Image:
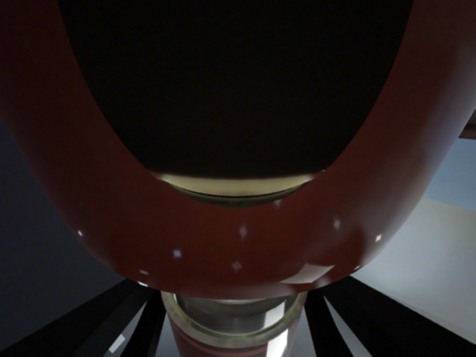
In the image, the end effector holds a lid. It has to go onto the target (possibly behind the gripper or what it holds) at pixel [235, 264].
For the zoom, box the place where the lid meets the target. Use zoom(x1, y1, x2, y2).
zoom(90, 127, 320, 357)
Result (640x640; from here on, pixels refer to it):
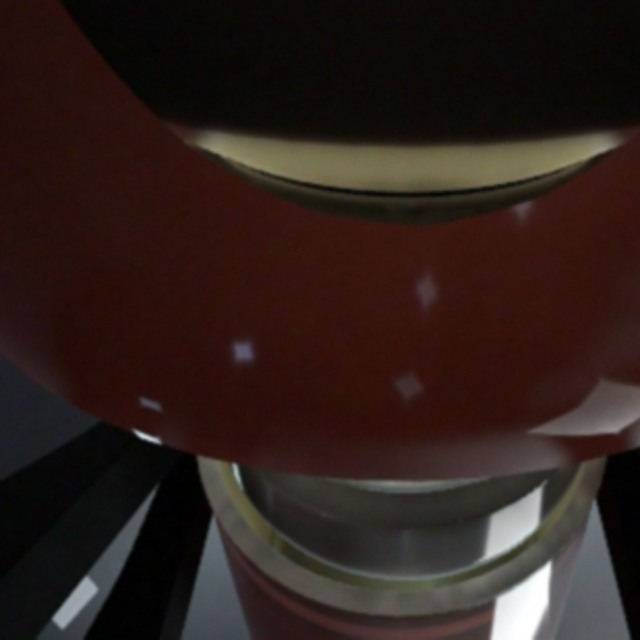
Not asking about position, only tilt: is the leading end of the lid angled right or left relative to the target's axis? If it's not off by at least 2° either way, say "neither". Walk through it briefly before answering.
Leading end at (403, 381)
10 mm back along its center line: (403, 422)
If it were straight, that would be at (402, 419)
The difference has a component of 0.7 px right
At about 5.87 px/mm, that's 0.7 / 5.87 = 0.1 mm
Its tail end leans asin(0.1 / 10) = 1° that way, so its leading end points left
Answer: neither
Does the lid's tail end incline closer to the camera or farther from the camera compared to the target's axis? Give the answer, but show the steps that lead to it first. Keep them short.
Leading end at (403, 381)
10 mm back along its center line: (403, 422)
If it were straight, that would be at (402, 419)
The difference has a component of 3.7 px closer to the camera
At about 5.45 px/mm, that's 3.7 / 5.45 = 0.7 mm
Its tail end leans asin(0.7 / 10) = 4° that way, so its leading end points farther from the camera
Answer: Closer
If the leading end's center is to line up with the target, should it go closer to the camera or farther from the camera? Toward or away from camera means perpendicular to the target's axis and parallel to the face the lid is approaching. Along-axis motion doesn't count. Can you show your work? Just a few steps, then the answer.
Leading end at (403, 381), target at (405, 381)
Gap along the axis ≈ 8.5 mm
Pushed straight on, it lands at (403, 346)
Its miss has a component of 35.4 px farther from the camera
Scale that way ≈ 5.64 px/mm
Offset = 35.4 / 5.64 = 6.3 mm
Answer: Closer
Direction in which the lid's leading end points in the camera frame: [0.01, -0.89, -0.46]
